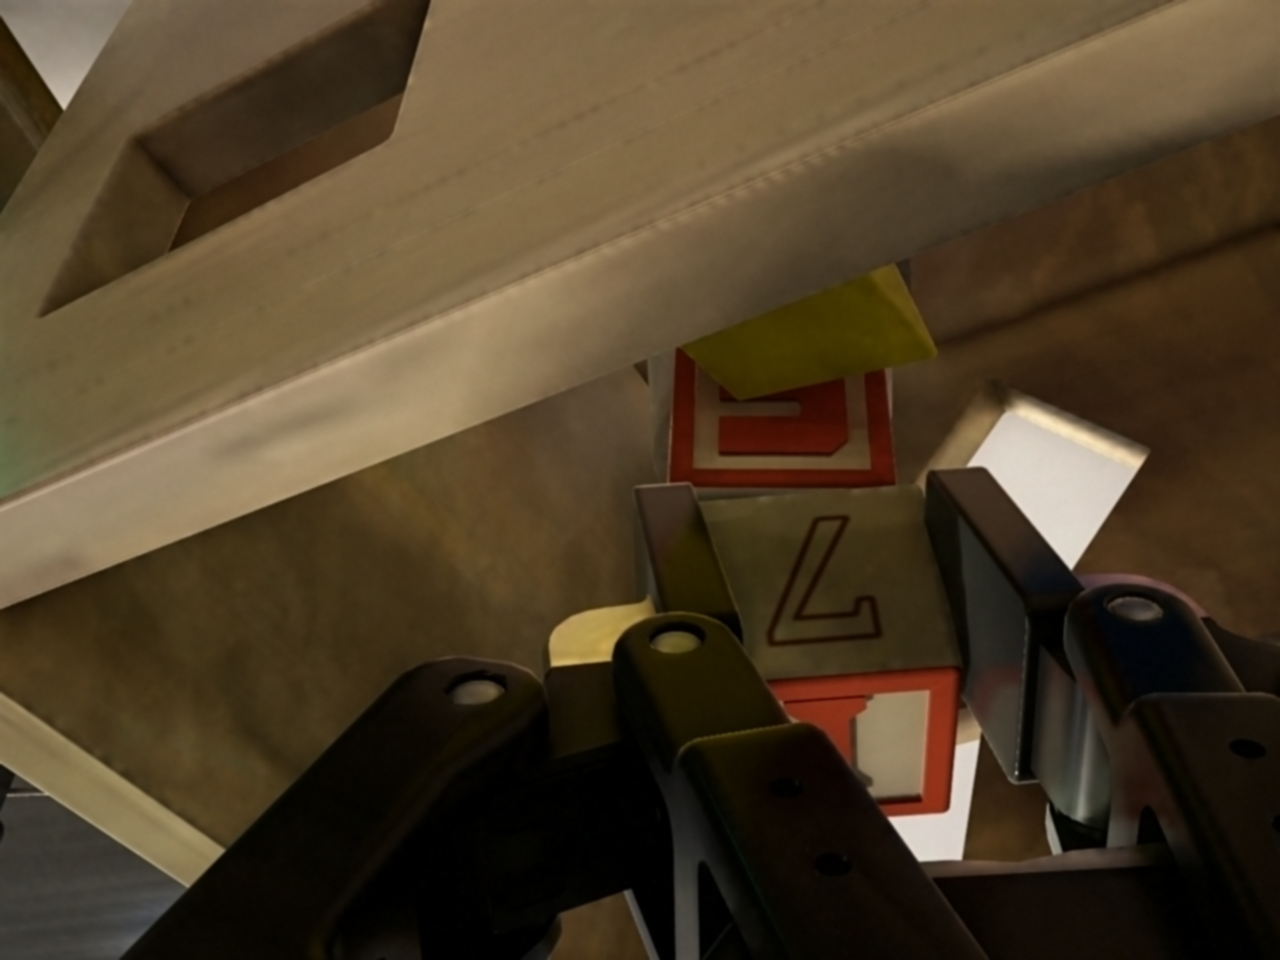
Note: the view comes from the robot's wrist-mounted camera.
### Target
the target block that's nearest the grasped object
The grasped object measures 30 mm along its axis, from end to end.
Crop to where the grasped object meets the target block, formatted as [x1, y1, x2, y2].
[490, 340, 1060, 910]
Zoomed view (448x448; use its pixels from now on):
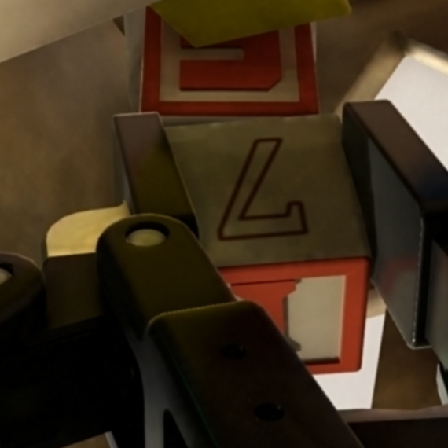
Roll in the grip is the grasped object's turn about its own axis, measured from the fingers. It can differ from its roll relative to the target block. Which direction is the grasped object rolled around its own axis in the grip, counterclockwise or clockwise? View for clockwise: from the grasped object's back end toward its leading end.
counterclockwise
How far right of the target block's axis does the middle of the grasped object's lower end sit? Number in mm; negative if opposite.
3.5
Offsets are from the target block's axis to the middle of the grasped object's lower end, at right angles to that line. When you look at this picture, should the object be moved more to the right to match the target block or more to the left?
left
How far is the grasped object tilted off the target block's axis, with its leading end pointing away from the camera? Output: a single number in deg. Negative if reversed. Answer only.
1.4
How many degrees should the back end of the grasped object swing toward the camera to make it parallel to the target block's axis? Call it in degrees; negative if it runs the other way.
-1.4
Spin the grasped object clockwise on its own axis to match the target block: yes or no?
yes
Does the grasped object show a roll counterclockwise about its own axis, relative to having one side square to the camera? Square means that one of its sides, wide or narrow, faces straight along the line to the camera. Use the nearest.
no
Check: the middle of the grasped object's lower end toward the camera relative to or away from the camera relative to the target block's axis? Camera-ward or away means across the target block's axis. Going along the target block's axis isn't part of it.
toward
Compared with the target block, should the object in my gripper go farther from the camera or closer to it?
It should go farther from the camera.
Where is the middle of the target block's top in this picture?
(227, 175)
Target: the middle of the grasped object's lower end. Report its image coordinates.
(248, 179)
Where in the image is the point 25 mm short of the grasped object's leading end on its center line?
(264, 298)
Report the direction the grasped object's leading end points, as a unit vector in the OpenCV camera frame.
[-0.02, -0.69, 0.72]
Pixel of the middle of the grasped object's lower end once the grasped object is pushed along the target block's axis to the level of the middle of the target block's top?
(247, 166)
